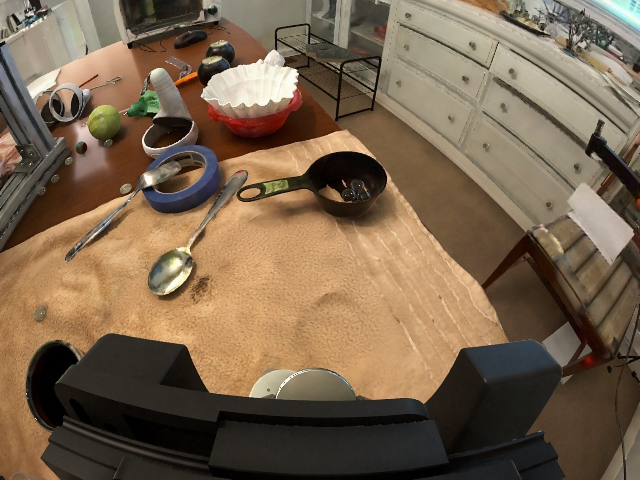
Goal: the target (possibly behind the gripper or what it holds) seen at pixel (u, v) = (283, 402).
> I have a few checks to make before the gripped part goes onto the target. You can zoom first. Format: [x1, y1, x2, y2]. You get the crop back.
[190, 270, 400, 480]
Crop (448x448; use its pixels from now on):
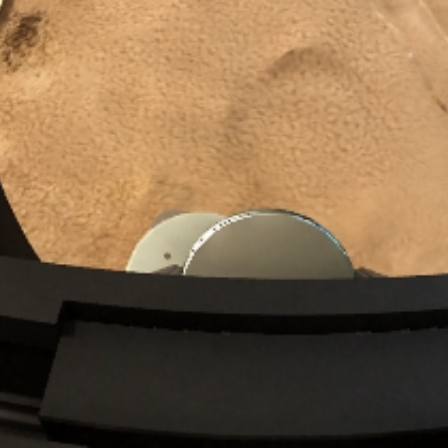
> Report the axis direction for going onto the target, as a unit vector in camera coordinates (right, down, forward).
[-0.03, 0.57, 0.82]
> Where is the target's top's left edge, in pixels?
[123, 279]
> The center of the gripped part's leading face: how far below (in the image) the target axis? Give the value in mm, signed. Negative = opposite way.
2.4
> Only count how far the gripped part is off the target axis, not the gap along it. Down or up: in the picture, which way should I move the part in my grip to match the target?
up
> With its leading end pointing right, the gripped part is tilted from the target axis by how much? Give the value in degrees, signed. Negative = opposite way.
0.2
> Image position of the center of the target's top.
[199, 283]
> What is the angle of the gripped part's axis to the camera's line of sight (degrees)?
6.4 deg
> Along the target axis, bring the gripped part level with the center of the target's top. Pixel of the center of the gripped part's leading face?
[267, 294]
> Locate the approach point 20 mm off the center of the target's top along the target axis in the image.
[192, 277]
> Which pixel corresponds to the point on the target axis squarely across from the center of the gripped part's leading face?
[198, 282]
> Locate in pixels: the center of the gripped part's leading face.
[267, 293]
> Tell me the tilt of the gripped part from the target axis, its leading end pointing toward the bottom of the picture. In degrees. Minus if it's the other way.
-9.7
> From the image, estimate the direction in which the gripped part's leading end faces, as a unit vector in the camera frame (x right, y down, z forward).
[-0.02, 0.42, 0.91]
